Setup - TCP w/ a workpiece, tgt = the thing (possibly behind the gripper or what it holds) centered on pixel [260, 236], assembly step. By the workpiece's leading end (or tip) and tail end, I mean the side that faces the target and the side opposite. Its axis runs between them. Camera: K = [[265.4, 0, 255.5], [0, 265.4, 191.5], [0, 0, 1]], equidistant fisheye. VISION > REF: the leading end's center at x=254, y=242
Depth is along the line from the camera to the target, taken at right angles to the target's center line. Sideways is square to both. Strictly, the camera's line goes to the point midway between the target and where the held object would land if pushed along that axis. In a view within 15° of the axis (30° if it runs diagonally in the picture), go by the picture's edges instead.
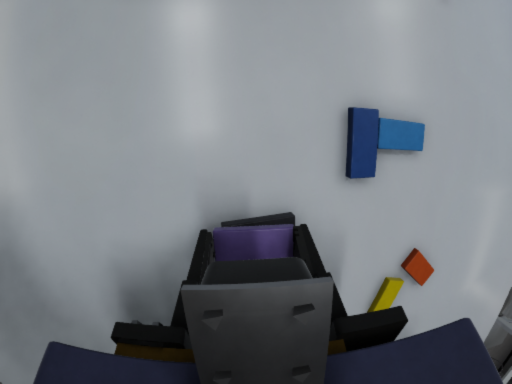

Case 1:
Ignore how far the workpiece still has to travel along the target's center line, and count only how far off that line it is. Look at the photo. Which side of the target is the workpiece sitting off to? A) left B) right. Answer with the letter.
A
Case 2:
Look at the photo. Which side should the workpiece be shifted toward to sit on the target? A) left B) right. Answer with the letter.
B
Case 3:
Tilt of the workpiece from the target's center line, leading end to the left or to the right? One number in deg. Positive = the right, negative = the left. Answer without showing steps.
7
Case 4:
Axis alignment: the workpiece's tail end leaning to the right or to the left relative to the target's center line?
Left
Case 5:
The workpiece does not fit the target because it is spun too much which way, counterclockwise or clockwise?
clockwise
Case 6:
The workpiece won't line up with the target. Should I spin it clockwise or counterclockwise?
Spin it 3° counterclockwise.
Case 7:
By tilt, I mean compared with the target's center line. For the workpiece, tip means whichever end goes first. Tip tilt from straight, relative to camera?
9° away from the camera.
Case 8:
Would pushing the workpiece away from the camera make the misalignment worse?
No
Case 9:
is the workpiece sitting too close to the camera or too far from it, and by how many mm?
too close to the camera, 2.1 mm
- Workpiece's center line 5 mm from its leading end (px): x=254, y=245
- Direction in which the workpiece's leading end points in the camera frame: [-0.03, -0.19, 0.98]
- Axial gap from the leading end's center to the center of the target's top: 7.0 mm
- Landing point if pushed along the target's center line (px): x=251, y=236
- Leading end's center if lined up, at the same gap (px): x=263, y=241
